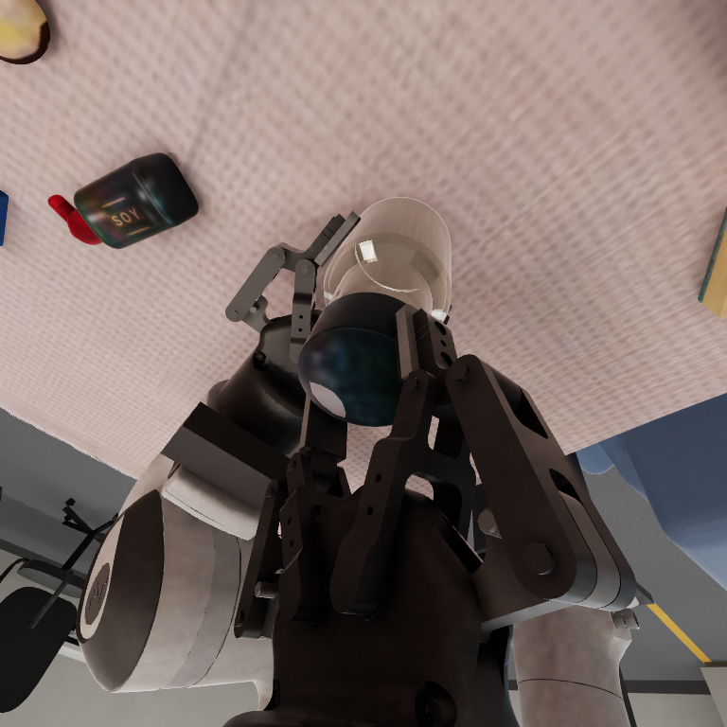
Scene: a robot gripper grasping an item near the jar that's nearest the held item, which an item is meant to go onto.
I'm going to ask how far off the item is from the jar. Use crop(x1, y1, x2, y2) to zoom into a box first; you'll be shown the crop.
crop(280, 250, 450, 420)
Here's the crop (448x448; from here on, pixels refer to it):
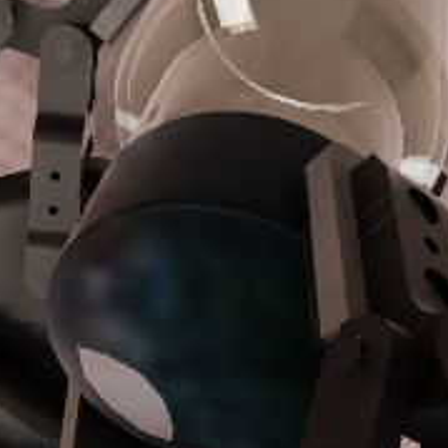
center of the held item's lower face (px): [244, 250]
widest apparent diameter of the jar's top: 281 px
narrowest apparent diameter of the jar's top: 231 px
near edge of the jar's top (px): [289, 84]
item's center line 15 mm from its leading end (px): [229, 300]
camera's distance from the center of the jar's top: 18.5 cm
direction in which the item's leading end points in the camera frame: [0.19, -0.63, 0.75]
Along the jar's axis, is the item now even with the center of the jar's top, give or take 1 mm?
no
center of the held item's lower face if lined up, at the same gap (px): [245, 240]
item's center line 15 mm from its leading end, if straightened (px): [230, 300]
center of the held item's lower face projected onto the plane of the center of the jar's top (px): [253, 219]
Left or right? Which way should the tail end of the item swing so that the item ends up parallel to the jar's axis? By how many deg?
0°
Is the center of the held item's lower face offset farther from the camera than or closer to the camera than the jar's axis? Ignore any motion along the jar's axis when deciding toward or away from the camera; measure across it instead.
farther
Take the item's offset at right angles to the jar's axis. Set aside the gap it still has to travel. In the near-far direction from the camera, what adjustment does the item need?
Move it nearer the camera.
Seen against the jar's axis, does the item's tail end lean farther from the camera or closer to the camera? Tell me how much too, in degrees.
1° farther
